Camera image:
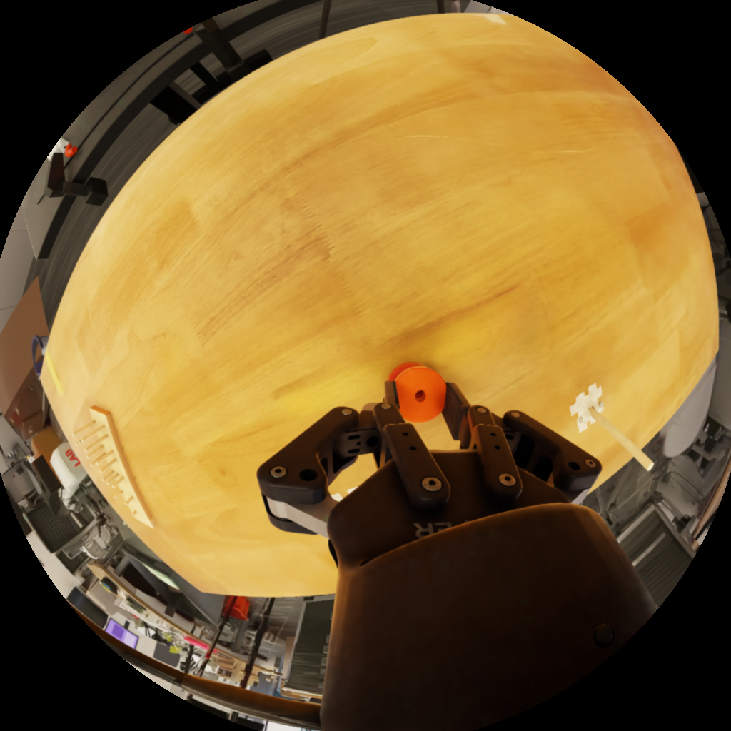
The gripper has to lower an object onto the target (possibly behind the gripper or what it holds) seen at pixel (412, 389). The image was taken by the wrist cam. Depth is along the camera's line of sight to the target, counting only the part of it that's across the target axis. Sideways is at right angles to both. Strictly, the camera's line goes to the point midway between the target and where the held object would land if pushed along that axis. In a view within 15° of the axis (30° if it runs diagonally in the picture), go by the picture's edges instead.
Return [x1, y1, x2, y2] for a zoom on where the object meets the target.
[360, 340, 460, 440]
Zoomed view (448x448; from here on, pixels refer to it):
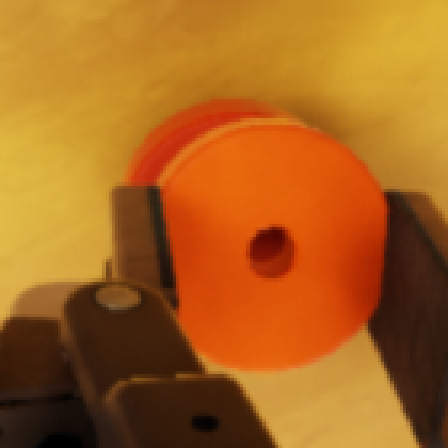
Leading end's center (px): (261, 238)
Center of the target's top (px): (235, 224)
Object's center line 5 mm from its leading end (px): (266, 245)
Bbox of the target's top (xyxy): [121, 113, 348, 327]
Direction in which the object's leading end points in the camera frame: [0.03, -0.09, 1.00]
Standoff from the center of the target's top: 10.4 mm
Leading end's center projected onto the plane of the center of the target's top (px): (251, 214)
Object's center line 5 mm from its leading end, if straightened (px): (266, 251)
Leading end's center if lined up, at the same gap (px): (244, 249)
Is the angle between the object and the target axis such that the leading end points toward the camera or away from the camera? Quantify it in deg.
Away, 10 deg
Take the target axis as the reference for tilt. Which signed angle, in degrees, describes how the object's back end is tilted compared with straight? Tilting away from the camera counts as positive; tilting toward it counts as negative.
-10°
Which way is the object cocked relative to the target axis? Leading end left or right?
Left
